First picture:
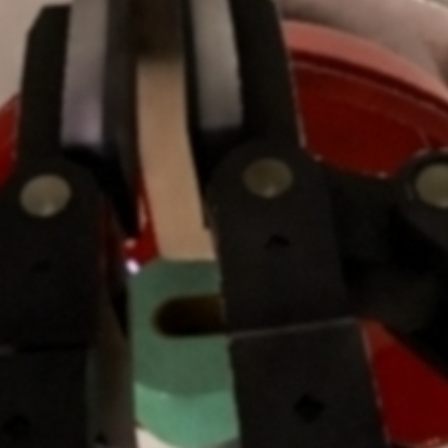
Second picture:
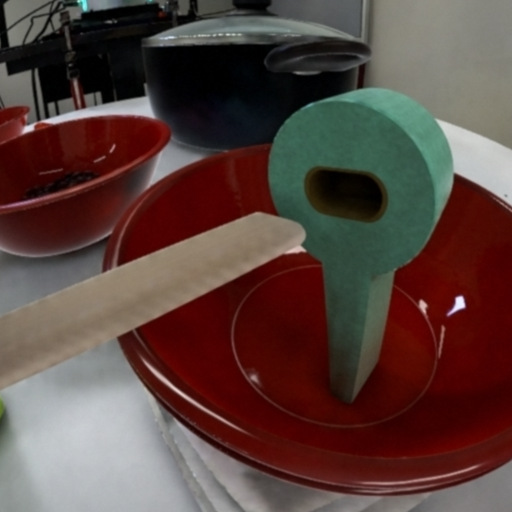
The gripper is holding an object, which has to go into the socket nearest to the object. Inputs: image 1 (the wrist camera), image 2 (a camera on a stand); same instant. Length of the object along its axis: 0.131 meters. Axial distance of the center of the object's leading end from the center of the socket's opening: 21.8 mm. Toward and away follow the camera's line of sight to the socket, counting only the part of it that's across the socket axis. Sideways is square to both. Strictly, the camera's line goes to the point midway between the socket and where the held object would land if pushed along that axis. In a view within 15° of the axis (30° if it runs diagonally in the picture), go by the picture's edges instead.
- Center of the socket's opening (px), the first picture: (199, 315)
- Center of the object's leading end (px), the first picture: (192, 252)
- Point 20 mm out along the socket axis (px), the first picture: (180, 255)
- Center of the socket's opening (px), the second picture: (344, 194)
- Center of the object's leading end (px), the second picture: (280, 227)
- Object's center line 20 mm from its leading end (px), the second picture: (193, 264)
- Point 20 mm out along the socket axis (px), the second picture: (298, 231)
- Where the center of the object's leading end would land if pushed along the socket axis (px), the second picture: (332, 187)
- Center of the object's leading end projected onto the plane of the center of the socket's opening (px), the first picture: (211, 319)
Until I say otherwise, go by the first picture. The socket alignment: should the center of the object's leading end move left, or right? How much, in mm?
2.4 mm left
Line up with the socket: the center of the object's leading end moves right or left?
Left
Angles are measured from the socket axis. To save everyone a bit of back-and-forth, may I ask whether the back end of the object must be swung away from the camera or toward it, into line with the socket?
Away
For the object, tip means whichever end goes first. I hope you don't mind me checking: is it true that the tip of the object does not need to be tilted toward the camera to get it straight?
No
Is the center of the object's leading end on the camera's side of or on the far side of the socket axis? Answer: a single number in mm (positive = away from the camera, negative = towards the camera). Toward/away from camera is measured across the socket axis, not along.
-1.9
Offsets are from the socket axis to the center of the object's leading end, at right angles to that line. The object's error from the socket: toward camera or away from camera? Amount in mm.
Toward camera, 1.9 mm.
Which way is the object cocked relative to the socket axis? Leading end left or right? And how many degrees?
3.6° left
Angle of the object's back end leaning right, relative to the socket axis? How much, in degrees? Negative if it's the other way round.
3.6
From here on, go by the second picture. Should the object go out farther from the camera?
No
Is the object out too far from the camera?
Yes
